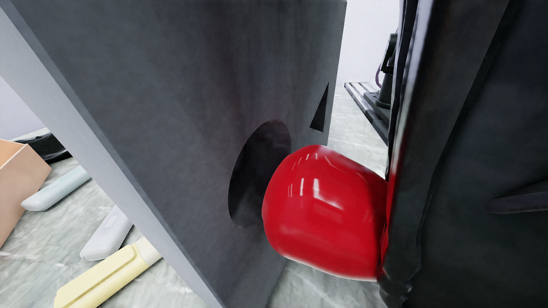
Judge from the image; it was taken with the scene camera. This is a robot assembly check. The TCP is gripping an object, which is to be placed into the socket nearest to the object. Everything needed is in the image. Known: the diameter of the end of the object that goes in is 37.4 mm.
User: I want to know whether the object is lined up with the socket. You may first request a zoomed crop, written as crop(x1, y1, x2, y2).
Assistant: crop(170, 70, 400, 300)
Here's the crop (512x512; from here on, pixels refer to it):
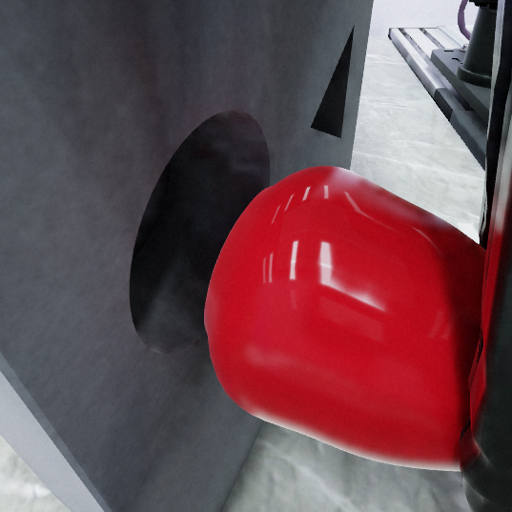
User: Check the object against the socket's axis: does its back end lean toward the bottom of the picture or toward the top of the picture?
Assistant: down
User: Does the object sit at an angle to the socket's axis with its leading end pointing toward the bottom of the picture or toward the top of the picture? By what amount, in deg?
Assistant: up, 3.9°
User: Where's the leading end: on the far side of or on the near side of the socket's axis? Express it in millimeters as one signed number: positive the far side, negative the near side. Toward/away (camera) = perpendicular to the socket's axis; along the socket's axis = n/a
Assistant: 1.6
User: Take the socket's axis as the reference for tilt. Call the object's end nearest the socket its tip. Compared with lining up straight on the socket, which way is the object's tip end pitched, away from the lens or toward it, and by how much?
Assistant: Toward the lens, 4.4°
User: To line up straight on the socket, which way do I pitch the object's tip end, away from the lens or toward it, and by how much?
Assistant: Away from the lens, 4.4°
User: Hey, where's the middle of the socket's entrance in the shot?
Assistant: (217, 232)
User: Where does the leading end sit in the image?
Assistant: (238, 256)
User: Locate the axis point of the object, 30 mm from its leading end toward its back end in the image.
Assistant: (434, 346)
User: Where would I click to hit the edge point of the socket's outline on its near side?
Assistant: (147, 203)
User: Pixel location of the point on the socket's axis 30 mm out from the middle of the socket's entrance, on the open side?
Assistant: (409, 301)
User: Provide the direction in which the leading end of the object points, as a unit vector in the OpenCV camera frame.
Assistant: [-0.86, -0.33, 0.38]
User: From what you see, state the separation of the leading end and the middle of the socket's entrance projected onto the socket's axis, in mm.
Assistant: 4.5 mm
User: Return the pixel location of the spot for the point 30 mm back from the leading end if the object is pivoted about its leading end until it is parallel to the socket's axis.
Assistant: (441, 332)
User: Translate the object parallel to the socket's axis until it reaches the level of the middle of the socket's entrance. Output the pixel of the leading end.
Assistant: (215, 247)
